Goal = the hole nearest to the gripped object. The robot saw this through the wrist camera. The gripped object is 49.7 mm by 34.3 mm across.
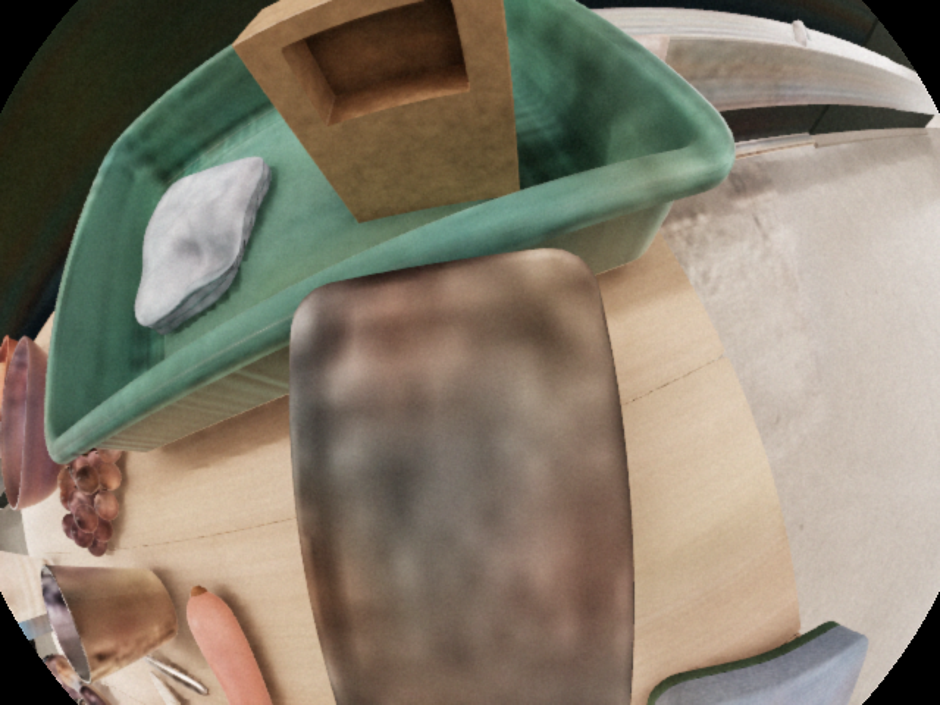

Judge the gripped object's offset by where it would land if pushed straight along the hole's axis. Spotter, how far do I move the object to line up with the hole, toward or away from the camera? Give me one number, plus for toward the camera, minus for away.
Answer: +4.6 mm

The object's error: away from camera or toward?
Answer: Away from the camera.

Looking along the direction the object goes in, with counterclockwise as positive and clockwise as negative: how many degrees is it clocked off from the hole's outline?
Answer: -2°

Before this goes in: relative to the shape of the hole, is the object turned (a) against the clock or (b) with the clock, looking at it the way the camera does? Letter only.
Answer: b

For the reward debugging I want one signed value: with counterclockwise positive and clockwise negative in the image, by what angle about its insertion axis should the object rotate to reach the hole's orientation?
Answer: 2°

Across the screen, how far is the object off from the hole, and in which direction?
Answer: 18.5 mm to the right
